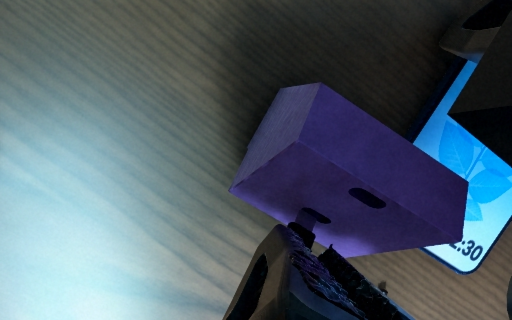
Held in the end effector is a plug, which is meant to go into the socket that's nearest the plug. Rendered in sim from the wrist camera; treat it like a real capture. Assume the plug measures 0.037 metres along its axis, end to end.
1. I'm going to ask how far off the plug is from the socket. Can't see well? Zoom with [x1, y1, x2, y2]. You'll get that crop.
[270, 180, 370, 280]
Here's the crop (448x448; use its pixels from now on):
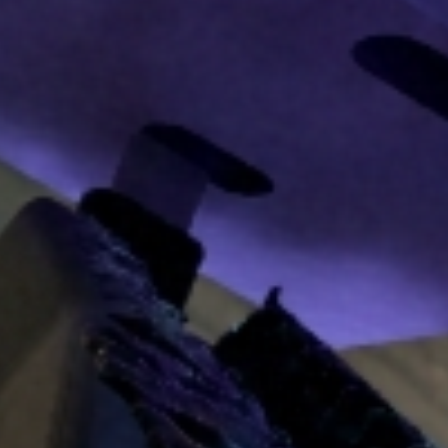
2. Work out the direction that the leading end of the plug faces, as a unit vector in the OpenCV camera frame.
[0.40, -0.79, 0.46]
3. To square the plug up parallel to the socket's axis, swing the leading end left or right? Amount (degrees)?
2 degrees left
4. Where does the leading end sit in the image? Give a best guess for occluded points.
(170, 155)
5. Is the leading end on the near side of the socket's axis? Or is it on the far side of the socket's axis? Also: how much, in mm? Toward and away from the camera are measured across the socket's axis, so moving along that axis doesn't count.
0.3 mm to the far side
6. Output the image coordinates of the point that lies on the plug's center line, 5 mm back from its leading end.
(151, 204)
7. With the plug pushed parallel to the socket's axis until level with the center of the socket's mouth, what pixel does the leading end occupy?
(172, 149)
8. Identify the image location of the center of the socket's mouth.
(206, 160)
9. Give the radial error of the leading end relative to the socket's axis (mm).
3.1
